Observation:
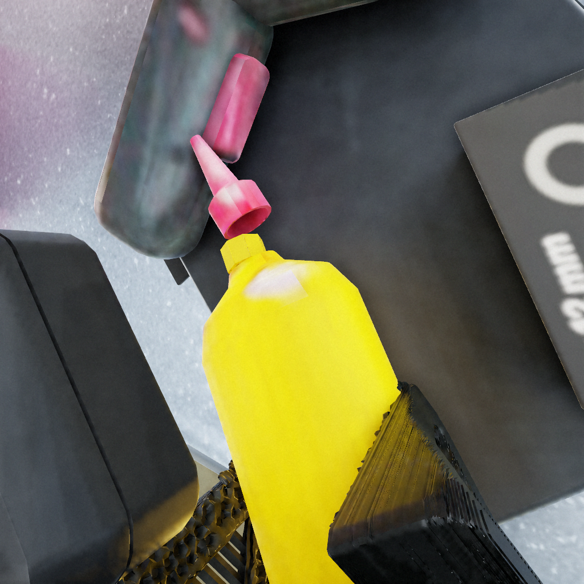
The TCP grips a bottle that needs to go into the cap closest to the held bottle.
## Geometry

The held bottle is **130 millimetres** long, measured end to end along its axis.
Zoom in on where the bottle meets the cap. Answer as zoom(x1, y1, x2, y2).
zoom(150, 170, 370, 390)
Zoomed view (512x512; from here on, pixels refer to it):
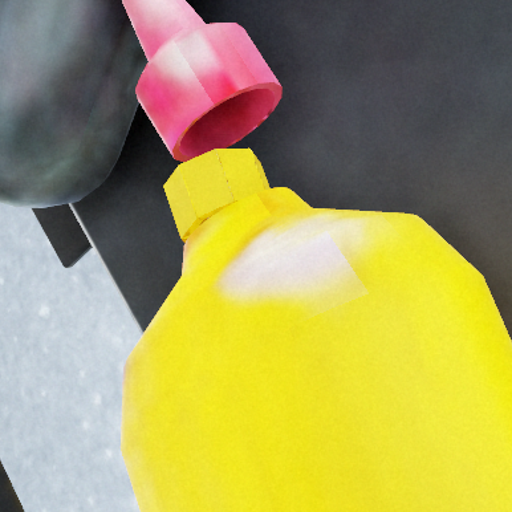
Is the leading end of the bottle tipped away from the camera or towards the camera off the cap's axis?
away
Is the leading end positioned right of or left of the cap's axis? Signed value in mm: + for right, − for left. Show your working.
Leading end at (212, 174), cap at (227, 122)
Gap along the axis ≈ 5.3 mm
Pushed straight in, it lands at (195, 145)
Its miss has a component of 39.5 px left
Scale that way ≈ 6.57 px/mm
Offset = 39.5 / 6.57 = 6.0 mm
Final answer: -6.0
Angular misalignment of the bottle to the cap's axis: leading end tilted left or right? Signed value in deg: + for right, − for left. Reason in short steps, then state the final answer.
Leading end at (212, 174)
30 mm back along its center line: (276, 352)
If it were straight, that would be at (314, 342)
The difference has a component of 36.3 px left
At about 6.9 px/mm, that's 36.3 / 6.9 = 5.3 mm
Its tail end leans asin(5.3 / 30) = 10° that way, so its leading end points right
Final answer: 10
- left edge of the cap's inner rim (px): (179, 151)
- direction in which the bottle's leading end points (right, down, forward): [-0.34, -0.88, 0.33]
